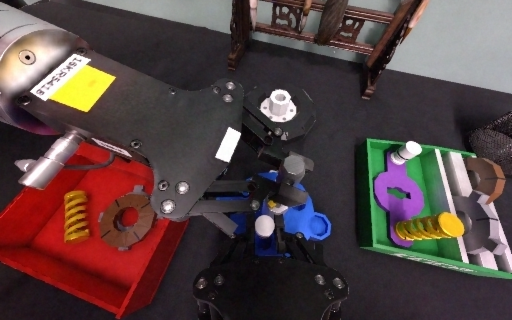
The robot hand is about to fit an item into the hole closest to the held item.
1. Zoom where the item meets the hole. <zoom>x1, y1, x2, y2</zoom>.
<zoom>220, 180, 320, 280</zoom>
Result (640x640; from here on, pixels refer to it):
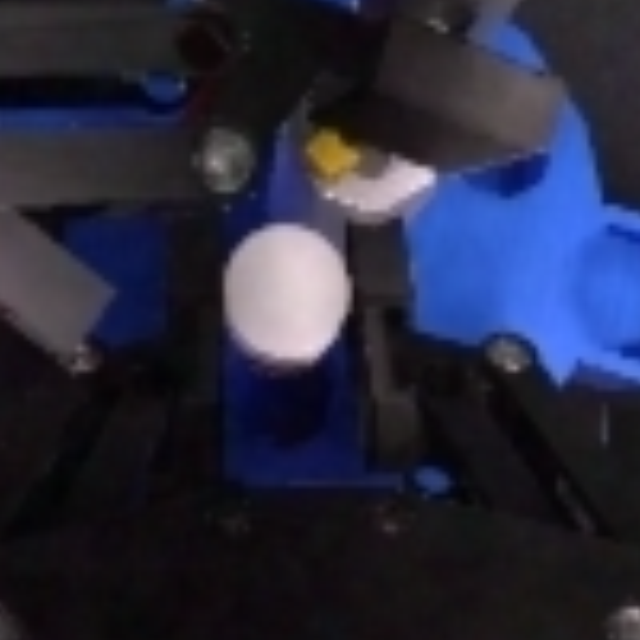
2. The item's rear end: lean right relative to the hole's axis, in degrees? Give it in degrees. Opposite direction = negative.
-0.7
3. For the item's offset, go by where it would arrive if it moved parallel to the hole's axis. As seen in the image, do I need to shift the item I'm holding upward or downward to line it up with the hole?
downward
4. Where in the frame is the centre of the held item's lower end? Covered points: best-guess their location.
(278, 317)
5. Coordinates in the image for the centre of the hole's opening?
(284, 387)
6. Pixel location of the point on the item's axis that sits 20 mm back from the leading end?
(283, 300)
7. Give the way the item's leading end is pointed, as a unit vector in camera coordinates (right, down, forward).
[0.00, 0.47, 0.88]
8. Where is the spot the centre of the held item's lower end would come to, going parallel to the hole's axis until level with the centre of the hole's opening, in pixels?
(274, 325)
